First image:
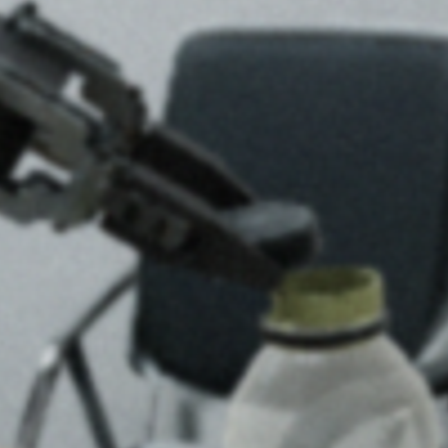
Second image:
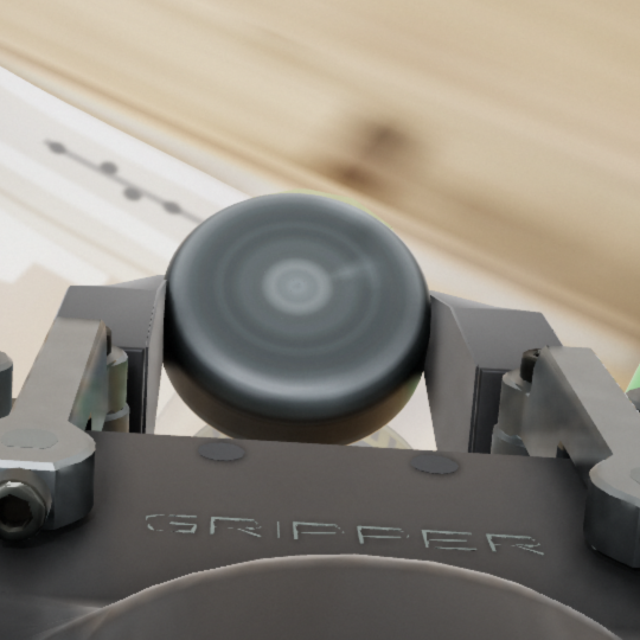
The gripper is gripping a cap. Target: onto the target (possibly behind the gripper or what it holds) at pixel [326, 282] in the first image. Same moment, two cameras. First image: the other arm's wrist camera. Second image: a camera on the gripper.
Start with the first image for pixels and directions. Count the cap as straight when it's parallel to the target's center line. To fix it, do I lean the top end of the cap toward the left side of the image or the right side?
Right side

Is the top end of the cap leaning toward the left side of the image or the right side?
Left side

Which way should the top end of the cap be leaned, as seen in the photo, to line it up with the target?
Right

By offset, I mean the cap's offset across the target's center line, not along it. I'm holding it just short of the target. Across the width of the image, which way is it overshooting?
To the left.

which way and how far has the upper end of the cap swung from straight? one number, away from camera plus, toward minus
-3°
